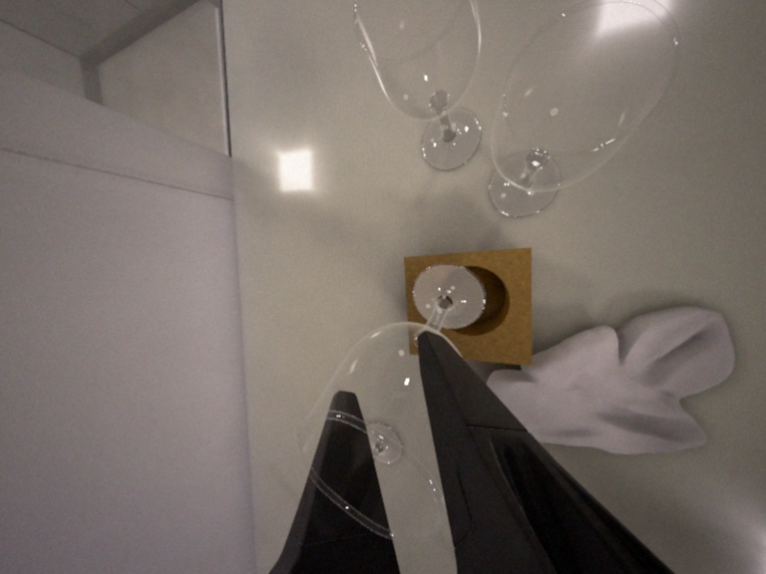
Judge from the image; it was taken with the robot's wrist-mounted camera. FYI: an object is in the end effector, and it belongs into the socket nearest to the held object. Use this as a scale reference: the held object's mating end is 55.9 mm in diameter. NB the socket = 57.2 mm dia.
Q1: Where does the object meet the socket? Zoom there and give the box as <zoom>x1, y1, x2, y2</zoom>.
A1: <zoom>230, 150, 640, 560</zoom>
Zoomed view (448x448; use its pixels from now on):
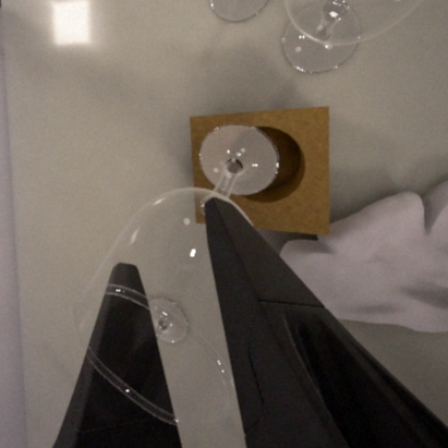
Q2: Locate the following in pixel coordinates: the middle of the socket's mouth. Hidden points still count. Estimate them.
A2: [261, 165]
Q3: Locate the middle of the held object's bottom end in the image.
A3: [237, 159]
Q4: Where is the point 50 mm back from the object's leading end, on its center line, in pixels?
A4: [220, 195]
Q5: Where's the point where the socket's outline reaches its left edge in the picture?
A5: [222, 162]
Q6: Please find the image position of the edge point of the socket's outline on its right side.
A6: [305, 168]
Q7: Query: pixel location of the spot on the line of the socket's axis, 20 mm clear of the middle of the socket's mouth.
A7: [260, 170]
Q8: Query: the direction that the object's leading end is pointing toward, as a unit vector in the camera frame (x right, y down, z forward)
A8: [0.41, -0.37, 0.83]
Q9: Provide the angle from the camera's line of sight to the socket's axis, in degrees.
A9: 11°
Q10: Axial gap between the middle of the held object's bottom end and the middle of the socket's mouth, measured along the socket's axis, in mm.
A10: Unclear when looking along the axis: about 0 to 21 mm. A side view would help.
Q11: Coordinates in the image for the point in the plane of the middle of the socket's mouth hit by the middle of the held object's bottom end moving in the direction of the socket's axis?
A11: [239, 157]
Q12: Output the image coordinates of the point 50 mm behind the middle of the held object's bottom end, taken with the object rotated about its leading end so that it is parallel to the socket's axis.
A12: [224, 174]
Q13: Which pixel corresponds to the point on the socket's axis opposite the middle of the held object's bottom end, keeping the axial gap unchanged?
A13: [260, 167]
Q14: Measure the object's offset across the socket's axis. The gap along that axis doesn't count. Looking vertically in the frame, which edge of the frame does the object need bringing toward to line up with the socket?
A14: The bottom edge
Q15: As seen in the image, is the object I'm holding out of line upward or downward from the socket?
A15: upward
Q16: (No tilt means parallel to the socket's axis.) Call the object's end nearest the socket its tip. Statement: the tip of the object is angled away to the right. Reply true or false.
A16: true
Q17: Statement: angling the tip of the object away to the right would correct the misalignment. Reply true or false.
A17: false
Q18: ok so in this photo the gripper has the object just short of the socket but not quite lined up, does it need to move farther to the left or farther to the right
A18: farther to the right
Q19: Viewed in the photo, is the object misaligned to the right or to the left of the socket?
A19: Left
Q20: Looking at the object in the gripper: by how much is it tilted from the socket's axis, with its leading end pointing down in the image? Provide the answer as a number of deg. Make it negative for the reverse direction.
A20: -15
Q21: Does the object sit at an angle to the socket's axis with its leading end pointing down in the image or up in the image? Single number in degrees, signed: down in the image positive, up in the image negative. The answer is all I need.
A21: -15
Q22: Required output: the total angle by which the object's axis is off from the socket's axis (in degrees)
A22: 15°
